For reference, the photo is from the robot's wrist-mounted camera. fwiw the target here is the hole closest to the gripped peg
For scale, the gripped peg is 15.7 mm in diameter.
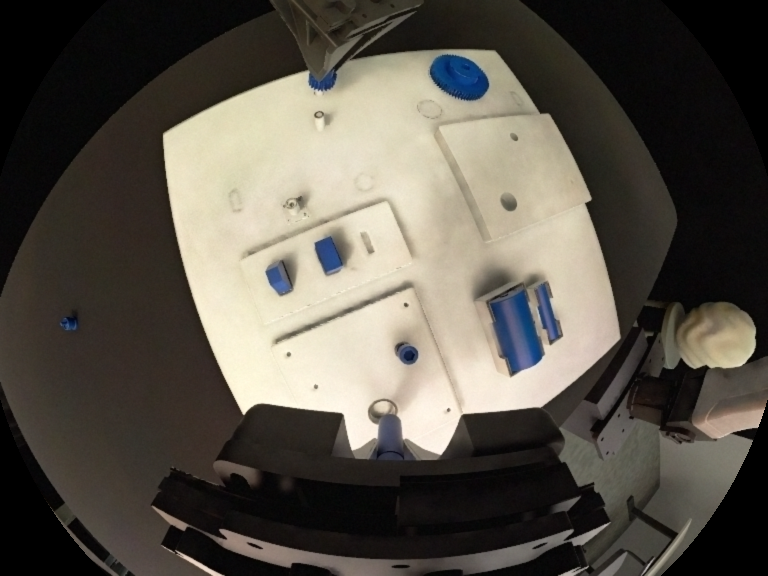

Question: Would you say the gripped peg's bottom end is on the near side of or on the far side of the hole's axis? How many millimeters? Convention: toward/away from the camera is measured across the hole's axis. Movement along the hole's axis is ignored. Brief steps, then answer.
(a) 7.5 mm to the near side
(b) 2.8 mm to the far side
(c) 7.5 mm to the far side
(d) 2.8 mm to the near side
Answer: Leading end at [390, 423], hole at [383, 412]
Gap along the axis ≈ 15.9 mm
Pushed straight in, it lands at [386, 414]
Its miss has a component of 3.3 px to the far side
Scale that way ≈ 1.19 px/mm
Offset = 3.3 / 1.19 = 2.8 mm
=> b
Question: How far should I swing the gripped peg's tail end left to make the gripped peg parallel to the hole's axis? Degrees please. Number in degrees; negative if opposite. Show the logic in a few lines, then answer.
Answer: Leading end at [390, 423]
30 mm back along its center line: [390, 445]
If it were straight, that would be at [399, 444]
The difference has a component of 8.6 px left
At about 1.7 px/mm, that's 8.6 / 1.7 = 5.1 mm
Its tail end leans asin(5.1 / 30) = 10° that way, so its leading end points right
=> -10
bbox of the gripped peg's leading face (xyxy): [378, 413, 401, 433]
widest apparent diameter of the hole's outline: 25 px
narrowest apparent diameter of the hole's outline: 22 px
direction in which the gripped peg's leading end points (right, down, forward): [0.02, 0.03, 1.00]
